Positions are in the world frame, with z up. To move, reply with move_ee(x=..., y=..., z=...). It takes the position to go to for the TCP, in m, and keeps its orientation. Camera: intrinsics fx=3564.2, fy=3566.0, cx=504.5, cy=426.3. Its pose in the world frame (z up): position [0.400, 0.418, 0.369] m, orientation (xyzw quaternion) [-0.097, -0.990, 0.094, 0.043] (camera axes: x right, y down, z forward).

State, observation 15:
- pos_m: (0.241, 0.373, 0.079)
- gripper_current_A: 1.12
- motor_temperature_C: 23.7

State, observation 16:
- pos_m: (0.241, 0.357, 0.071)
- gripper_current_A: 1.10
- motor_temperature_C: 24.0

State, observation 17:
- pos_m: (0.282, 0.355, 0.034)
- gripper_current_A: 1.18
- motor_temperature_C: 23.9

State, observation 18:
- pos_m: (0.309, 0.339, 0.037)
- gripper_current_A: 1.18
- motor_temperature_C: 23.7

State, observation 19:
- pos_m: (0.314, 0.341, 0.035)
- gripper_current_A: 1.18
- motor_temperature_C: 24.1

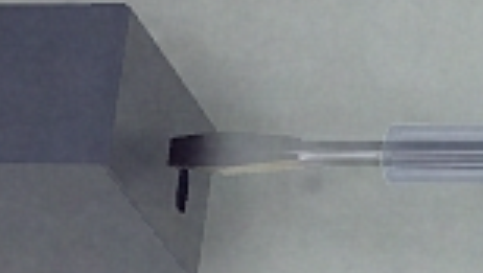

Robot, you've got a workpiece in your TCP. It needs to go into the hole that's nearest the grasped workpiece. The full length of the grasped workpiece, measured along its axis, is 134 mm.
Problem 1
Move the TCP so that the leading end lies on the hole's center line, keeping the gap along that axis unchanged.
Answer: move_ee(x=0.313, y=0.343, z=0.028)
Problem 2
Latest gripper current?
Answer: 1.18 A
